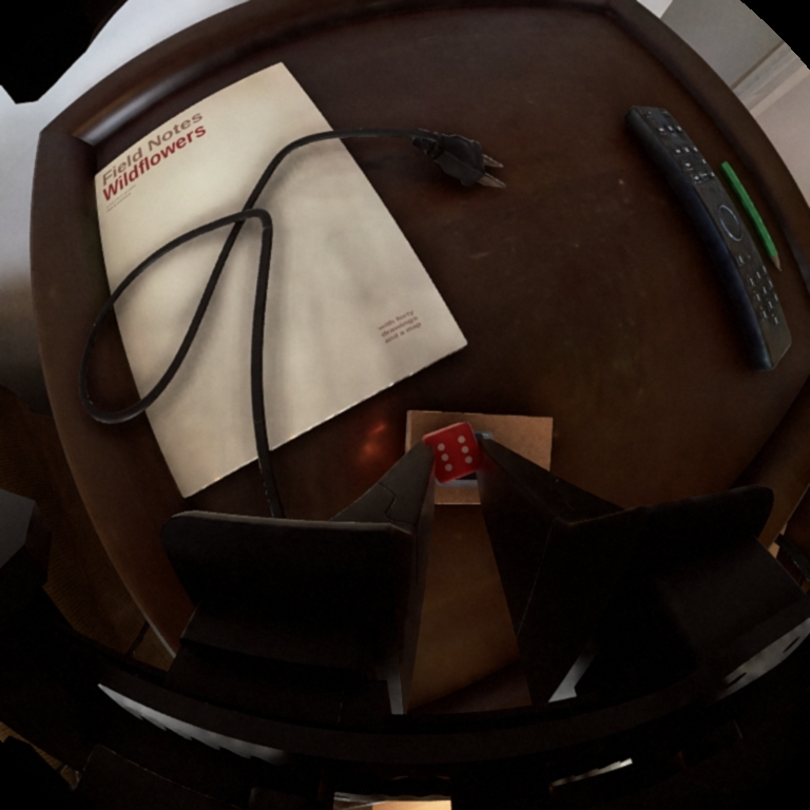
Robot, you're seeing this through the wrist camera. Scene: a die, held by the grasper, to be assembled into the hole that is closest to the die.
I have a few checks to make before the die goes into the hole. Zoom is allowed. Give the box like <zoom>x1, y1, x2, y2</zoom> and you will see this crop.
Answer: <zoom>370, 370, 510, 510</zoom>
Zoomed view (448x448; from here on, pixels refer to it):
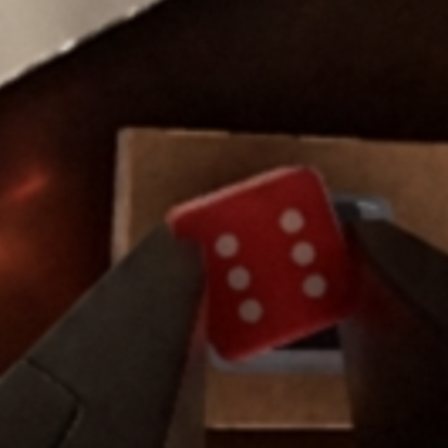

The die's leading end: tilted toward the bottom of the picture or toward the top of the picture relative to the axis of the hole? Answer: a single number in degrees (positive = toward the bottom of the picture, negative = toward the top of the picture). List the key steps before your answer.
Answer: Leading end at [250, 254]
10 mm back along its center line: [264, 262]
If it were straight, that would be at [269, 265]
The difference has a component of 2.6 px toward the top of the picture
At about 11.07 px/mm, that's 2.6 / 11.07 = 0.2 mm
Its rear end leans asin(0.2 / 10) = 1° that way, so its leading end points toward the bottom of the picture
So: 1

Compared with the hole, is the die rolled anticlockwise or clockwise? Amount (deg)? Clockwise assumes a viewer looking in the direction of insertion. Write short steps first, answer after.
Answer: Across its leading end, its midline runs from [183, 280] to [316, 229]
Matched to the hole, that would run from [179, 251] to [320, 257]
So it's rolled about 23° anticlockwise
So: anticlockwise, 23°

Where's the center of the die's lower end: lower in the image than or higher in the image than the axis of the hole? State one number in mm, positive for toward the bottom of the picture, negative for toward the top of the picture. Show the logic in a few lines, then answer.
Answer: Leading end at [250, 254], hole at [302, 283]
Gap along the axis ≈ 1.3 mm
Pushed straight in, it lands at [248, 253]
Its miss has a component of 30.9 px toward the top of the picture
Scale that way ≈ 9.94 px/mm
Offset = 30.9 / 9.94 = 3.1 mm
So: -3.1

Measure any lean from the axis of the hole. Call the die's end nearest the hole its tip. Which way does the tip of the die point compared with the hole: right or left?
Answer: Right

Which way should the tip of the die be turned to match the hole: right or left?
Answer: Left

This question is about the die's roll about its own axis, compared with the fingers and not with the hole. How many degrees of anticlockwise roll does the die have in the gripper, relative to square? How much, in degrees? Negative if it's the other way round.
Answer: 20
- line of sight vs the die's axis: 8°
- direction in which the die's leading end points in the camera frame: [-0.01, 0.05, 1.00]
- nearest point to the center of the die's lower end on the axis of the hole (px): [305, 285]
